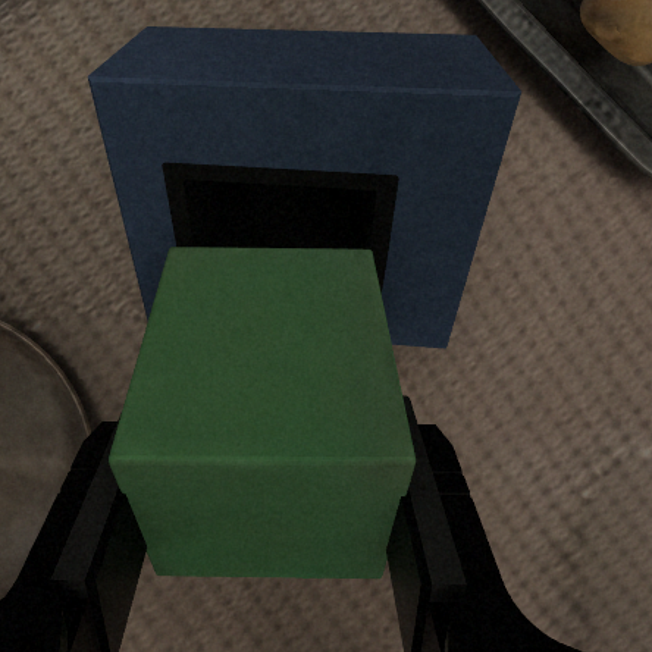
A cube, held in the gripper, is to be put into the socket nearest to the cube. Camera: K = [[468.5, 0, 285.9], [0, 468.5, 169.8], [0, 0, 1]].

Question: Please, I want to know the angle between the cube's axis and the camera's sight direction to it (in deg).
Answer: 50
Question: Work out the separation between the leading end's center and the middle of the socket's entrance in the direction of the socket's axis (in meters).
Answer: 0.015
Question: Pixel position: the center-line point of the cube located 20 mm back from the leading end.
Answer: [270, 381]
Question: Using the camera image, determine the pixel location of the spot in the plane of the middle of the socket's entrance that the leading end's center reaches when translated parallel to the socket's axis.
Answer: [279, 274]
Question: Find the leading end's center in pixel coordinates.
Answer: [273, 314]
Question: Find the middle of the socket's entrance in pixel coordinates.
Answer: [279, 256]
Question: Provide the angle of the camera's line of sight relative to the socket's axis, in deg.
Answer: 44
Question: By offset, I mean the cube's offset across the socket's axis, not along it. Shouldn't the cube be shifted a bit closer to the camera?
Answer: Yes
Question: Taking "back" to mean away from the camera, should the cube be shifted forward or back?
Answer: forward
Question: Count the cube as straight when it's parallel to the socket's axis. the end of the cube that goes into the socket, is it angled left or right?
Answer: left
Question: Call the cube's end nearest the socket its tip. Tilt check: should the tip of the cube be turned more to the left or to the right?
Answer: right
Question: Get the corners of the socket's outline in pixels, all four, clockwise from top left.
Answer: [183, 179], [377, 189], [360, 321], [202, 309]
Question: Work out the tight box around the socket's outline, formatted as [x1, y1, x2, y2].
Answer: [183, 179, 377, 321]
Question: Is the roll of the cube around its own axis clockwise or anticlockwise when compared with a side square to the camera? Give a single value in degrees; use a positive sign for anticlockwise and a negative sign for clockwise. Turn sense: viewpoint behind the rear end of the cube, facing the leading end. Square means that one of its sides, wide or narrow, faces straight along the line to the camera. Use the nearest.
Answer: 3
